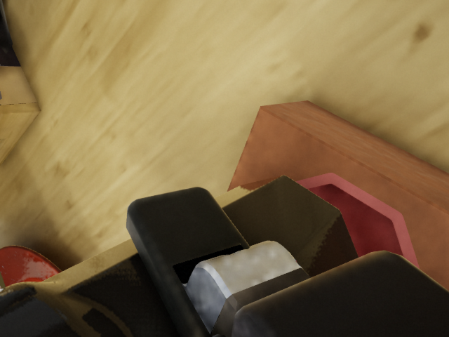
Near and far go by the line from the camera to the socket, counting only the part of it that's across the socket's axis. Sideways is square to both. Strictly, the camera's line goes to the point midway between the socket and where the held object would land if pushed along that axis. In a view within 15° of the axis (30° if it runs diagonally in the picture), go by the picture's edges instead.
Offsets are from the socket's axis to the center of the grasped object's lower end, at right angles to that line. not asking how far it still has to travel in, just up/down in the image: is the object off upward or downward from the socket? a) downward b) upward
b
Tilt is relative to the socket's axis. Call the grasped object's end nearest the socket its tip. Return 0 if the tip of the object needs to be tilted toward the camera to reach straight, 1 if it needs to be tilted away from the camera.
1
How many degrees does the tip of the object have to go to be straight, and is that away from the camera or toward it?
12°, away from the camera
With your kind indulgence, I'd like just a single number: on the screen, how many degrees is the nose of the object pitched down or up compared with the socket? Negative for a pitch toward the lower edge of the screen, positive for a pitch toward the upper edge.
+3°
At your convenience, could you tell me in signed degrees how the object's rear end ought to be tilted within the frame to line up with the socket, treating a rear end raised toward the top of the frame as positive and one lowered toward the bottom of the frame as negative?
+3°
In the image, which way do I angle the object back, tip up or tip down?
Tip down
